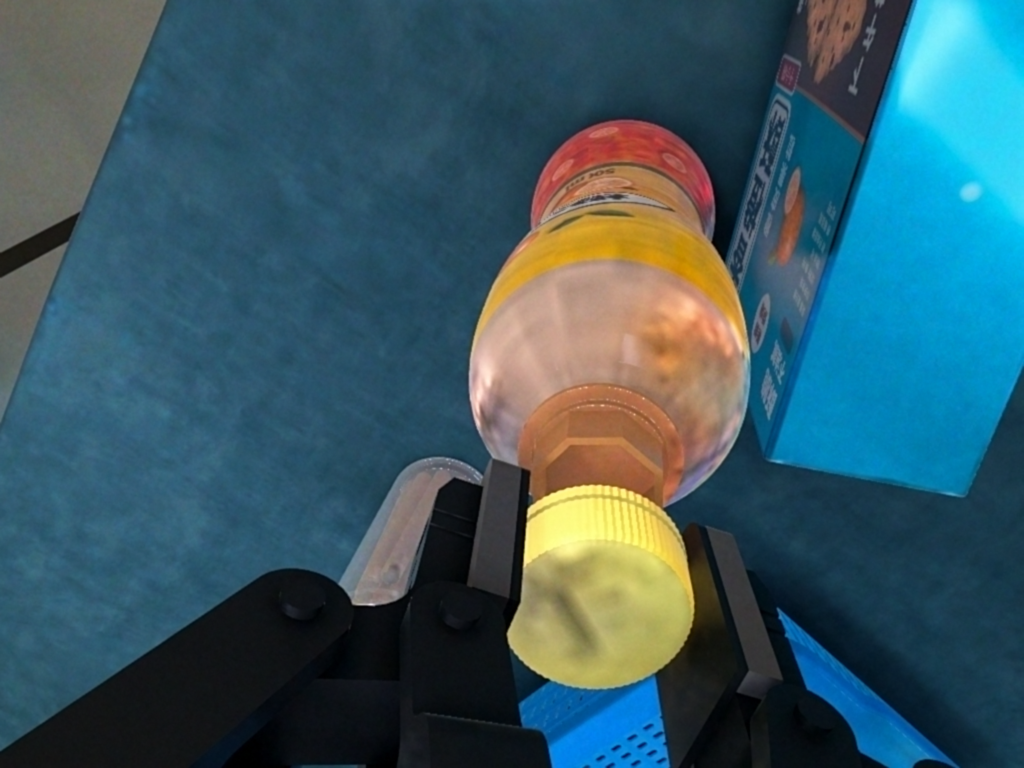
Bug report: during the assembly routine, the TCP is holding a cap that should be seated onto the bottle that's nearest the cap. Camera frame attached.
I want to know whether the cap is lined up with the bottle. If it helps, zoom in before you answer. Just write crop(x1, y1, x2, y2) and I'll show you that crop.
crop(400, 420, 730, 750)
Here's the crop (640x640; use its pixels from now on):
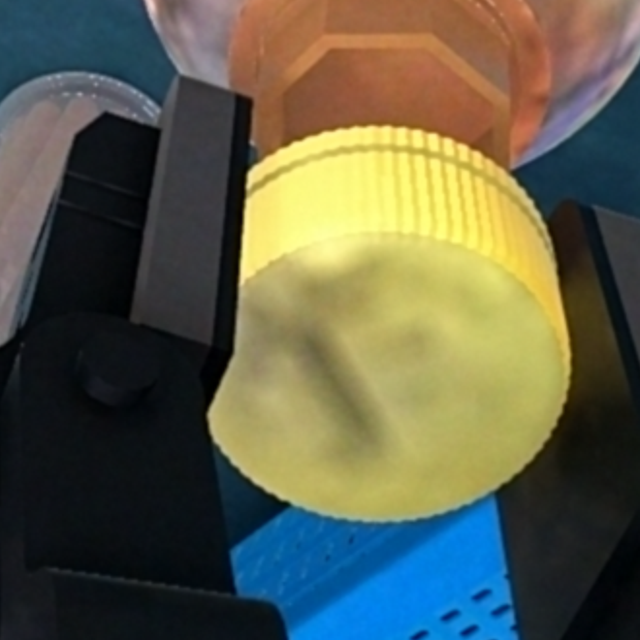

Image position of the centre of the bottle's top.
(382, 145)

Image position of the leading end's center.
(374, 278)

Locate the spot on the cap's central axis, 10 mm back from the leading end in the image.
(380, 353)

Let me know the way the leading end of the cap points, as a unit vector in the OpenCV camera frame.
[0.03, -0.41, 0.91]

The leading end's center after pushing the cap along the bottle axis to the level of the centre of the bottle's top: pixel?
(379, 178)

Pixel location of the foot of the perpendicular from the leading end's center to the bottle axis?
(376, 243)

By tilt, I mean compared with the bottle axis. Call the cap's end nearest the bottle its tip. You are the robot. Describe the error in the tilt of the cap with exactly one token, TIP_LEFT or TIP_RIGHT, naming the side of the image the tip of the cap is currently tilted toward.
TIP_LEFT

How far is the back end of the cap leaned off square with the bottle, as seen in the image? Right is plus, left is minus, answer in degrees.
5°

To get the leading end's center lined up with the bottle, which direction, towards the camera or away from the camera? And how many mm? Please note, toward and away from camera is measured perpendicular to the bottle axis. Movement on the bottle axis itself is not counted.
3.6 mm towards

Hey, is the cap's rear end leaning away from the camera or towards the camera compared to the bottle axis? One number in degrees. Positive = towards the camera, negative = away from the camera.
1

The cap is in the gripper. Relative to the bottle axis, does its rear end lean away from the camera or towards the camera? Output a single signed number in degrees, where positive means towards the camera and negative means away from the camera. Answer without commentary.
1
